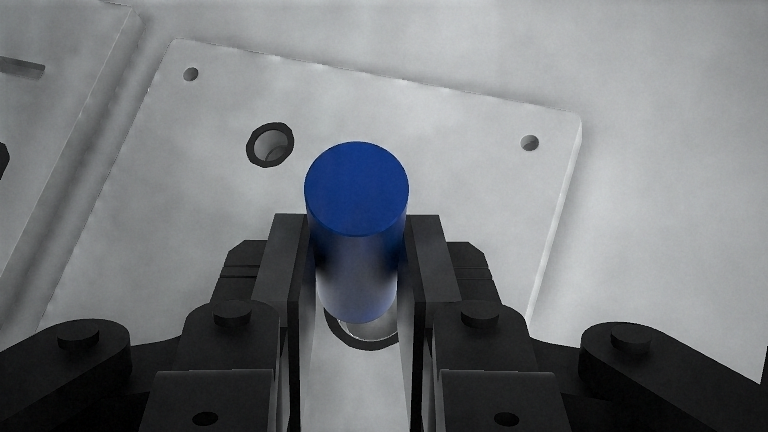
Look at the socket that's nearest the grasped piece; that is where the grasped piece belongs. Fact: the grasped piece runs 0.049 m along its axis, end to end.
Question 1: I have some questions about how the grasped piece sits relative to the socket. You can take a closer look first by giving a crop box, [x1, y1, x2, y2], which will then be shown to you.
[160, 92, 500, 432]
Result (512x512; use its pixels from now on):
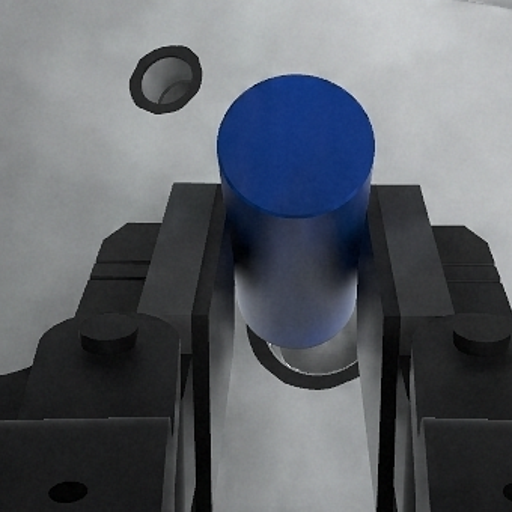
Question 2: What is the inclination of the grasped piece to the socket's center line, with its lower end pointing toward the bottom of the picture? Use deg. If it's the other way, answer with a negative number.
-1
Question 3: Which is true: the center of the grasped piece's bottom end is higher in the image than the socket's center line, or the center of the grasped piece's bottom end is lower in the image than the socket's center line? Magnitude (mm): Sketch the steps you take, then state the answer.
Lower end at (296, 292), socket at (321, 317)
Gap along the axis ≈ 17.0 mm
Pushed straight in, it lands at (324, 329)
Its miss has a component of 12.6 px toward the bottom of the picture
Scale that way ≈ 6.58 px/mm
Offset = 12.6 / 6.58 = 1.9 mm
Final answer: 1.9 mm lower
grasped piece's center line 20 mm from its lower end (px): (296, 241)
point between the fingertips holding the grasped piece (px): (296, 285)
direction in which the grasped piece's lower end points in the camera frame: [-0.03, 0.38, 0.93]
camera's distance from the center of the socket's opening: 20.0 cm
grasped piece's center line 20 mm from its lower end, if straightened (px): (258, 239)
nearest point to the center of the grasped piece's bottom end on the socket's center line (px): (293, 279)
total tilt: 14 degrees
